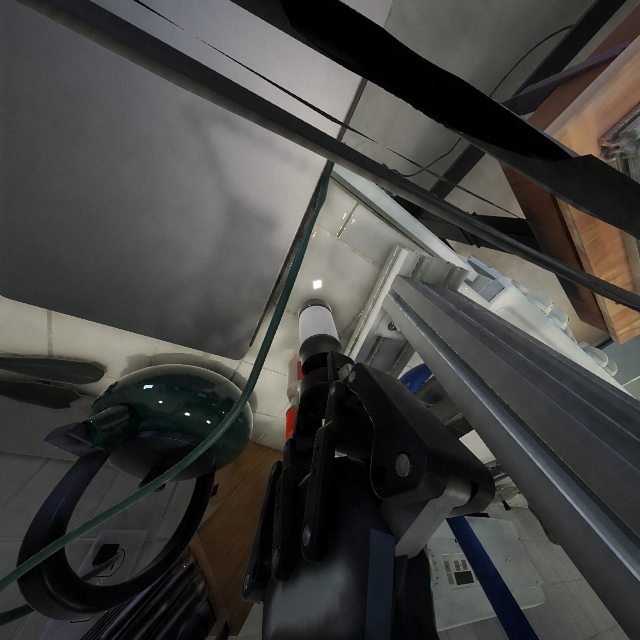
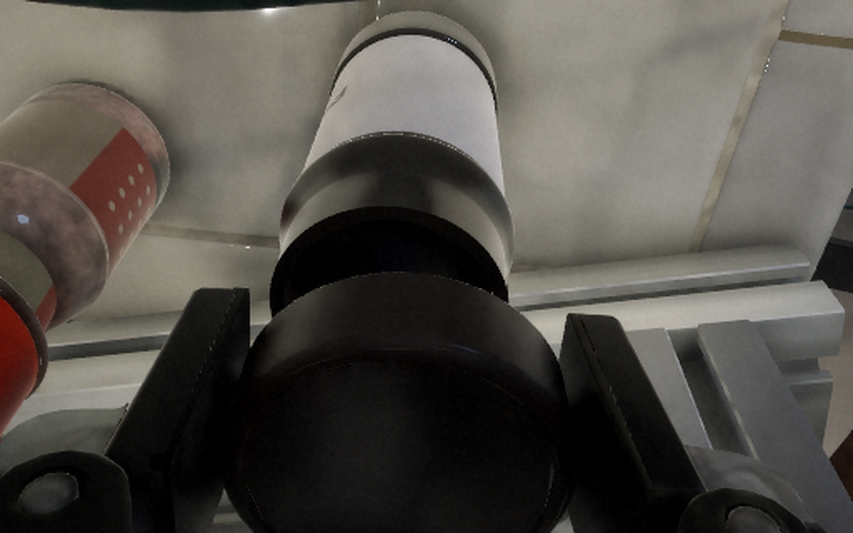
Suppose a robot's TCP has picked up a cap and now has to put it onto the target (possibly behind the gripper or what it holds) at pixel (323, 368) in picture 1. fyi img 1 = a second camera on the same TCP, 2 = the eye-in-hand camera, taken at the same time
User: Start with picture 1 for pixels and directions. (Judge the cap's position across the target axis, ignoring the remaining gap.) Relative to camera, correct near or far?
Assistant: Far
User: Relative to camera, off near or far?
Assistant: Near
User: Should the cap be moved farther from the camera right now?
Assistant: Yes
